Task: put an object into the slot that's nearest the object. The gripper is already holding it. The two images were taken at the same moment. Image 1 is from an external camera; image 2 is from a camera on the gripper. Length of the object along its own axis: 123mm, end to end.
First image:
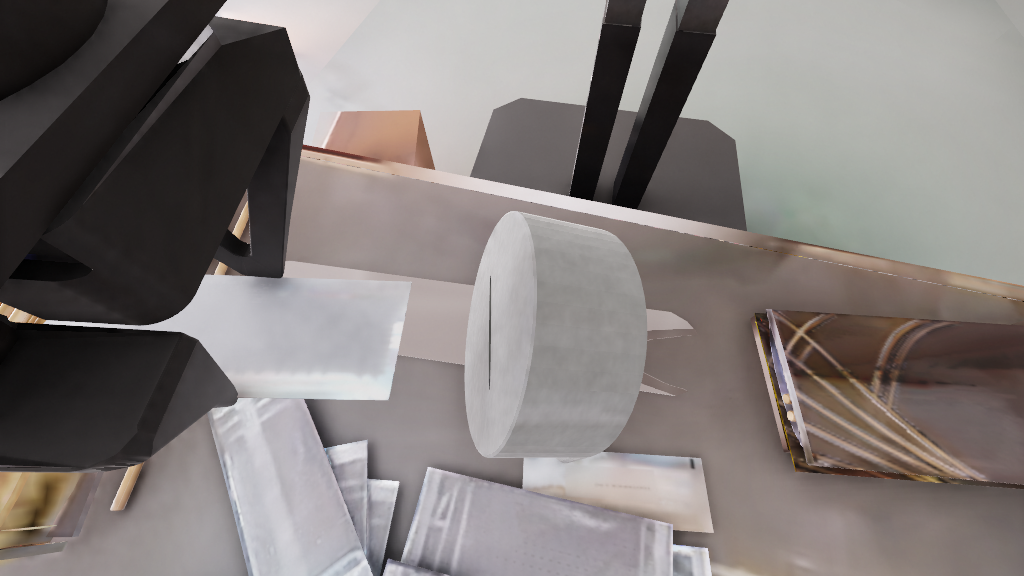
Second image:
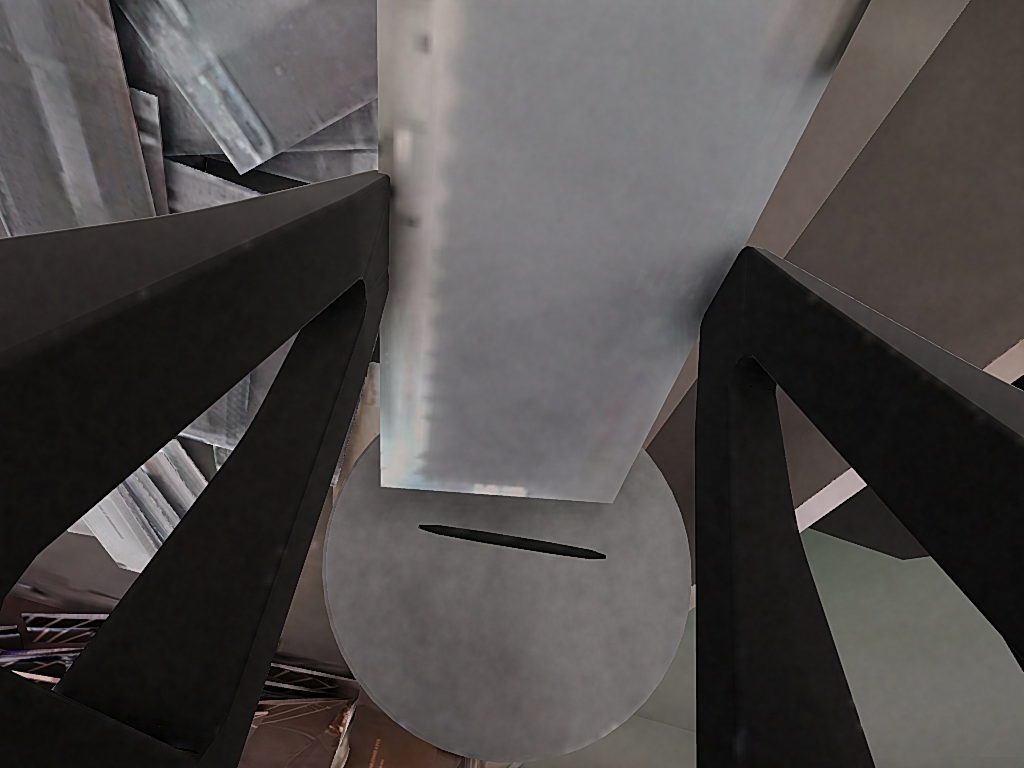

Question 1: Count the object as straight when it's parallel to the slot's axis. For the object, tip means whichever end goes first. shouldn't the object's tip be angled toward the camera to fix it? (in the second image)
no
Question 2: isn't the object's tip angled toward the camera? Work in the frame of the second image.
yes
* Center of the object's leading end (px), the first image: (401, 334)
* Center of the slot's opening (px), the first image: (490, 328)
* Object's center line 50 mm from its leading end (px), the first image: (260, 331)
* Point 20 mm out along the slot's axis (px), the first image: (440, 322)
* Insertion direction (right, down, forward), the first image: [0.94, 0.14, 0.30]
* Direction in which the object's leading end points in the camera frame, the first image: [1.00, 0.03, 0.05]
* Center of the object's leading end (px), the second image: (499, 494)
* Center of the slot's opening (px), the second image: (512, 541)
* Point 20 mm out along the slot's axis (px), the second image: (521, 519)
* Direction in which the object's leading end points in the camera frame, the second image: [-0.16, 0.70, 0.70]
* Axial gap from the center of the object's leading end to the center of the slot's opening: 33.6 mm
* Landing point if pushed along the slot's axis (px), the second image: (488, 536)
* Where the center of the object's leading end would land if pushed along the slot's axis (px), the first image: (489, 343)
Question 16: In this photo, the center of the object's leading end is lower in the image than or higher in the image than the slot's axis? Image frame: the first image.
Lower
